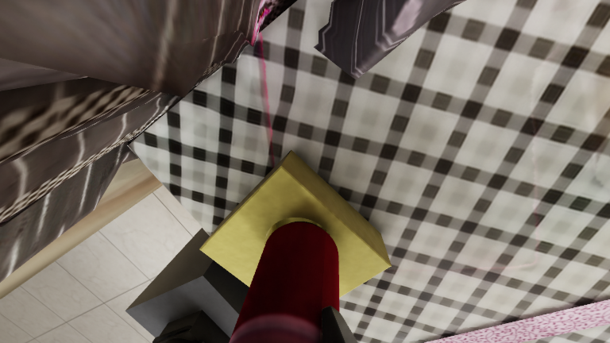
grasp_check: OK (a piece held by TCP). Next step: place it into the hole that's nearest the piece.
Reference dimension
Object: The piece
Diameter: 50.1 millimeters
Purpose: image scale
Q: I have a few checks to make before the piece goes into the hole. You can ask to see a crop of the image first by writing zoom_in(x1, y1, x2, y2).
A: zoom_in(180, 103, 420, 343)
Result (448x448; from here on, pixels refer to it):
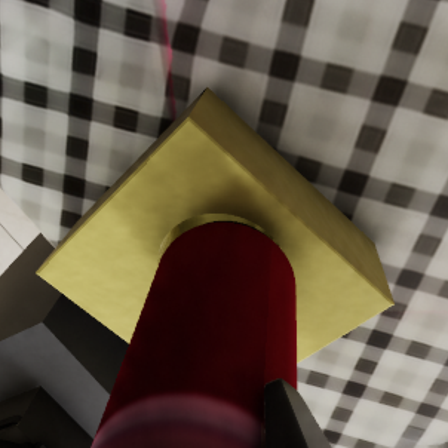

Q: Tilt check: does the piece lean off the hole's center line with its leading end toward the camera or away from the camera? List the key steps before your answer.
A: If it were straight, the piece would be seen about 42° from end-on
It's seen about 33° from end-on
Its back end leans 42 - 33 = 9° toward the camera, so its leading end points away from the camera
So: away

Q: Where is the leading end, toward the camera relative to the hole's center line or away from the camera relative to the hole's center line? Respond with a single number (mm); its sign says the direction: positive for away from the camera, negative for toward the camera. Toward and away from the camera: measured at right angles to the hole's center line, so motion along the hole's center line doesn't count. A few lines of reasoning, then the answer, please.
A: Leading end at (227, 273), hole at (221, 269)
Gap along the axis ≈ 4.4 mm
Pushed straight in, it lands at (228, 266)
Its miss has a component of 4.8 px toward the camera
Scale that way ≈ 2.05 px/mm
Offset = 4.8 / 2.05 = 2.3 mm
So: -2.3

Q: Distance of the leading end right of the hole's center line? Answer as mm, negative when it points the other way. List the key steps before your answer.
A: Leading end at (227, 273), hole at (221, 269)
Gap along the axis ≈ 4.4 mm
Pushed straight in, it lands at (228, 266)
Its miss has a component of 6.5 px right
Scale that way ≈ 2.58 px/mm
Offset = 6.5 / 2.58 = 2.5 mm
So: 2.5

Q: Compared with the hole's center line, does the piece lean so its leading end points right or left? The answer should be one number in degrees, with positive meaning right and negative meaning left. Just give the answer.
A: 0
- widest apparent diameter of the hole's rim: 131 px
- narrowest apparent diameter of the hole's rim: 104 px
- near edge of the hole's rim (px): (232, 215)
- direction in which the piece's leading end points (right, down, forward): [0.09, -0.22, 0.97]
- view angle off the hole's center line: 41°
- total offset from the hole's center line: 3.4 mm
